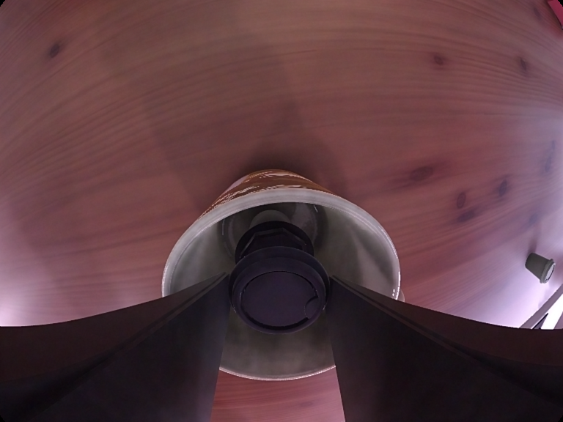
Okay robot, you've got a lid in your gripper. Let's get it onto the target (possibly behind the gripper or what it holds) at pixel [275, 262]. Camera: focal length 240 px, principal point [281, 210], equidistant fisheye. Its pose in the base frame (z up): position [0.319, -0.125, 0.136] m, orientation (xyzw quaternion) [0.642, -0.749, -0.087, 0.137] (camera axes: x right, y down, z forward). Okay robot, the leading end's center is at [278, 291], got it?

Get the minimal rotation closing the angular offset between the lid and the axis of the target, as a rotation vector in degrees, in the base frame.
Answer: [4, 0, 0]
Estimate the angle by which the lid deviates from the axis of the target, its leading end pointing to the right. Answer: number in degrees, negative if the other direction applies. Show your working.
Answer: Leading end at [278, 291]
10 mm back along its center line: [279, 309]
If it were straight, that would be at [281, 309]
The difference has a component of 2.1 px to the left
At about 3.14 px/mm, that's 2.1 / 3.14 = 0.7 mm
Its tail end leans asin(0.7 / 10) = 4° that way, so its leading end points to the right
Final answer: 4
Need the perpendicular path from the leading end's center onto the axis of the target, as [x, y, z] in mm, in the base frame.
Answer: [-0.4, -0.1, 0.0]
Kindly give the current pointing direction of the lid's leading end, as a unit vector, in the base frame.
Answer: [0.00, -0.07, -1.00]
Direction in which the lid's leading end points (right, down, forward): [-0.03, -0.31, 0.95]
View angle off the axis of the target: 31°
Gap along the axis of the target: 20.8 mm
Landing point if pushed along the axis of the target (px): [274, 262]
